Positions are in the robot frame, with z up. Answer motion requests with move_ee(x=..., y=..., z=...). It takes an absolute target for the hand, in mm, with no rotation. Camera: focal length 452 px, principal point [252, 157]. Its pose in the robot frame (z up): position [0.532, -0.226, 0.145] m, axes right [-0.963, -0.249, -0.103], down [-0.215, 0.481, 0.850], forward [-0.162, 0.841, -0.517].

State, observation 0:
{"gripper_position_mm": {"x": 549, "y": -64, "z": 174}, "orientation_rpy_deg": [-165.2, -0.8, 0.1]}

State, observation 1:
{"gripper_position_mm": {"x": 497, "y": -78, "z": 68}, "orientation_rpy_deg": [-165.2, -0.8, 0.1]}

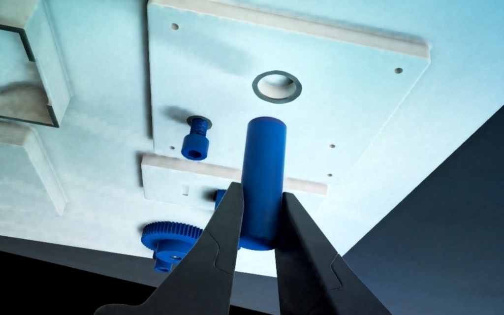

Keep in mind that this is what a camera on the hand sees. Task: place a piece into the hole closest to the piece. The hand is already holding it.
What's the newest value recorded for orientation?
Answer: [-165.2, -0.8, 0.1]
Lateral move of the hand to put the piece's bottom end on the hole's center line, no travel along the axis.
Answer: move_ee(x=494, y=-75, z=68)
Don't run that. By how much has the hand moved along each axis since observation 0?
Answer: {"x": -52, "y": -14, "z": -106}
